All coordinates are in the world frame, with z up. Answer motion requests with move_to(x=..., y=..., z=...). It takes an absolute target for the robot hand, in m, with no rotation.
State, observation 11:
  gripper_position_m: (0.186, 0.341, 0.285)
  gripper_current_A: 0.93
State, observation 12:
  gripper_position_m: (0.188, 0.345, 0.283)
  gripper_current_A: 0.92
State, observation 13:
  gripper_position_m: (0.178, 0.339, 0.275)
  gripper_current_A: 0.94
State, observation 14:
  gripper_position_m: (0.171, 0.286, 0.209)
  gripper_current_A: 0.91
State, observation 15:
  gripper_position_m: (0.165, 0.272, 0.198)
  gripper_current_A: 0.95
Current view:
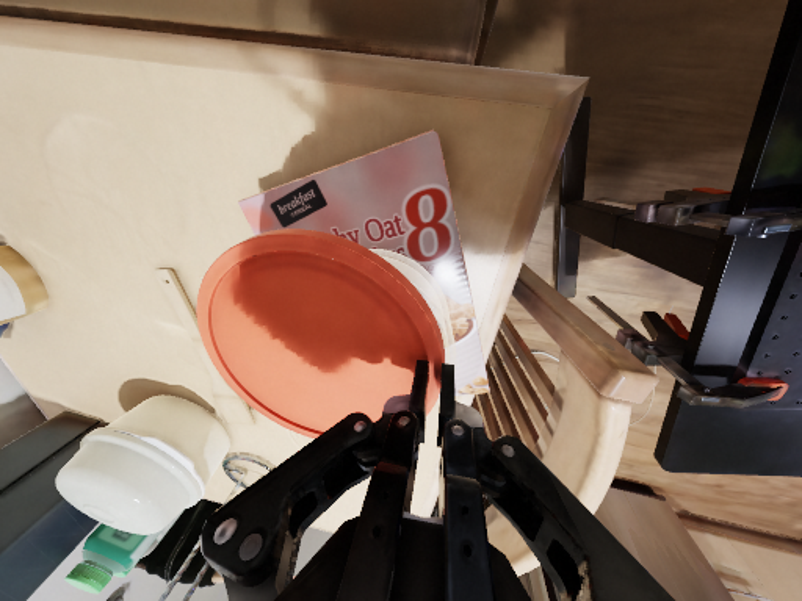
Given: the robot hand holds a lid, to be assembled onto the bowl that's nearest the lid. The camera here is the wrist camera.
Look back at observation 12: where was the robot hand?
(0.188, 0.345, 0.283)
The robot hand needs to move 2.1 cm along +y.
move_to(x=0.165, y=0.293, z=0.198)
